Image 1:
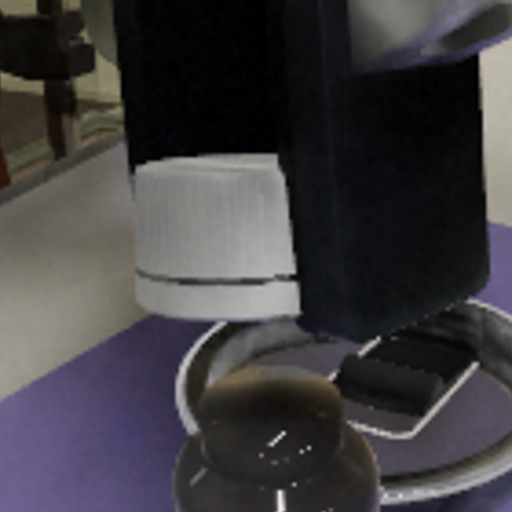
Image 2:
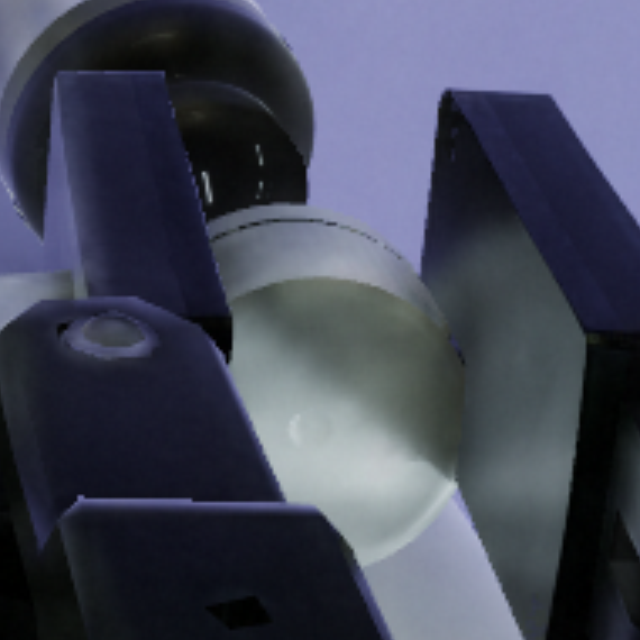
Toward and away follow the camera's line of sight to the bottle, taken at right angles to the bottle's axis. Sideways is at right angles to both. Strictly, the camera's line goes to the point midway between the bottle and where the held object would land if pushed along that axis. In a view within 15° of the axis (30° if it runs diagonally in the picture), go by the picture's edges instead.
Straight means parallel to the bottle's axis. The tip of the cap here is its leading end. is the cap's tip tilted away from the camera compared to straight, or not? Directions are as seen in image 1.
no
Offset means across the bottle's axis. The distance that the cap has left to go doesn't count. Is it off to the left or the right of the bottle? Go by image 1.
left
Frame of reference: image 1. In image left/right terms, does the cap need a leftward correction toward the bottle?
No
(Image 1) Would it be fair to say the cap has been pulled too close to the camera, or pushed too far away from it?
pulled
